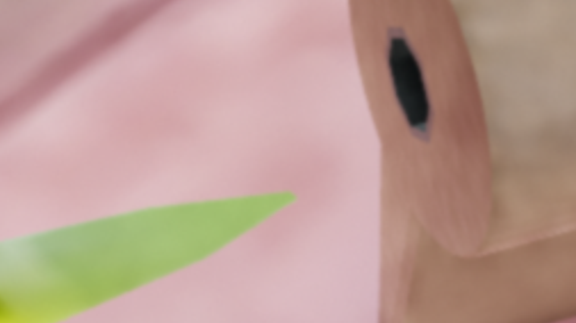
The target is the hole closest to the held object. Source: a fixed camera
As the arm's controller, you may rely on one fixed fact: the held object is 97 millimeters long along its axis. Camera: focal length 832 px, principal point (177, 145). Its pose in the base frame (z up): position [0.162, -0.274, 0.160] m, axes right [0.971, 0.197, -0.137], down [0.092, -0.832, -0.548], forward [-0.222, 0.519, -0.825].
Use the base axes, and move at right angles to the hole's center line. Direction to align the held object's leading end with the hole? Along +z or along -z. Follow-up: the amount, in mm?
+z, 3.2 mm
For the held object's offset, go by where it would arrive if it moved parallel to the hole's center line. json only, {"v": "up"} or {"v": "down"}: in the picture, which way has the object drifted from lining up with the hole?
{"v": "down"}
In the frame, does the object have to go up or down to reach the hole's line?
It has to go up in the frame.
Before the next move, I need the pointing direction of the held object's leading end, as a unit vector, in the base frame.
[0.90, 0.44, 0.03]
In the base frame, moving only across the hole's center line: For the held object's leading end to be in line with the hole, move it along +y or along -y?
+y
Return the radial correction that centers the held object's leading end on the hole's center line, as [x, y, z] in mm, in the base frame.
[-3.7, 7.9, 3.2]
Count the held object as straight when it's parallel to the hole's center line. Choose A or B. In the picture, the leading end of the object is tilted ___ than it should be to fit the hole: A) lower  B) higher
B
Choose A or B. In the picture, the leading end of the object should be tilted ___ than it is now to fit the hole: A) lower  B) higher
A
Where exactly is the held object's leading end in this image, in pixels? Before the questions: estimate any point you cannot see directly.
(296, 195)
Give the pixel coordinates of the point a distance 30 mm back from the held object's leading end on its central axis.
(52, 272)
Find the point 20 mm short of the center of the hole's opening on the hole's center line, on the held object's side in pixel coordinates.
(248, 128)
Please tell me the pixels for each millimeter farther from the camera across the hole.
2.5
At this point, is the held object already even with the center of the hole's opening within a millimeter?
No
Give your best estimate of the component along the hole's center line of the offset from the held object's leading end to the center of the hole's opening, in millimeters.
16.9 mm
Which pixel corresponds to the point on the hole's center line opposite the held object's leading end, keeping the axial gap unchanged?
(273, 122)
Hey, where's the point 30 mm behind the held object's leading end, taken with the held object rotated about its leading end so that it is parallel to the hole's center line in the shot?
(49, 264)
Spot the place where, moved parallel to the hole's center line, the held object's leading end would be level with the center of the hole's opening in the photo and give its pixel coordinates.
(434, 156)
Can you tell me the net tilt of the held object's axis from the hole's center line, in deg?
2°
